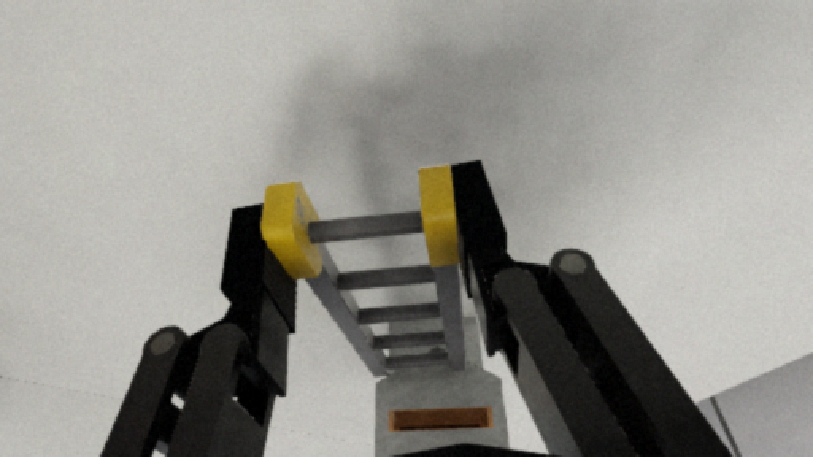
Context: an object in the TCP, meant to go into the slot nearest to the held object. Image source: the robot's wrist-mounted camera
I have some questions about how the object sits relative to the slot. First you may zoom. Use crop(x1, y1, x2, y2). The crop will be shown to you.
crop(280, 167, 570, 457)
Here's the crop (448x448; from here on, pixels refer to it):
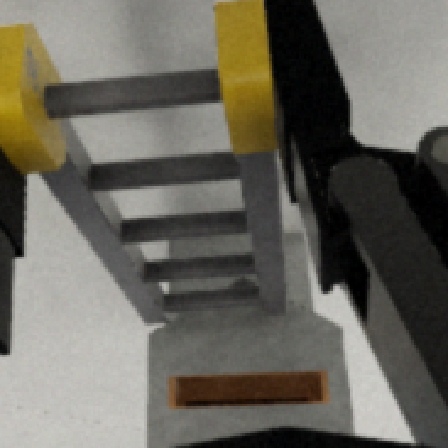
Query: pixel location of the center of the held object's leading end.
(218, 314)
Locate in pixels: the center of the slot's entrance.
(248, 389)
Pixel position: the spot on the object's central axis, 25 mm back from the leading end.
(207, 286)
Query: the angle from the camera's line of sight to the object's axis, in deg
16 deg
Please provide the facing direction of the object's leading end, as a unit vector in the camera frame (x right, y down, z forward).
[0.12, 0.51, 0.85]
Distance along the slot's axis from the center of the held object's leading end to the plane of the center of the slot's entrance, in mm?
Hard to tell when looking along the axis: about 0 to 16 mm. A look from the side would settle it.
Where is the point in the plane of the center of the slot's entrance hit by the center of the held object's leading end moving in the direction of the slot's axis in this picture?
(219, 319)
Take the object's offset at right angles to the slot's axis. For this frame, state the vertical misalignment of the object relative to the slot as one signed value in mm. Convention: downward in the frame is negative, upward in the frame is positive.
+17 mm
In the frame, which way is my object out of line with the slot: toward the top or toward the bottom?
top
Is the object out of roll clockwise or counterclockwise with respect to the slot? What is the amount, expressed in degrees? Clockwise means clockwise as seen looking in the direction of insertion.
counterclockwise, 1 deg
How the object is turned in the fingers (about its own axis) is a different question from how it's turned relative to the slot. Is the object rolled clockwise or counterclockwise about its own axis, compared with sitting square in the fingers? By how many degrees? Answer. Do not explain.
clockwise, 6 deg
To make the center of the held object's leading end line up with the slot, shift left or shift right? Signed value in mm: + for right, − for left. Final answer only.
+7
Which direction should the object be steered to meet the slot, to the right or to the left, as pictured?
It should be steered to the right.
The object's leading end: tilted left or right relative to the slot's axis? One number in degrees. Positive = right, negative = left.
+4
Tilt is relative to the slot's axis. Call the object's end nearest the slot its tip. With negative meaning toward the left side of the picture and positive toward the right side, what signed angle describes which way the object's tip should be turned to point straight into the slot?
-4°
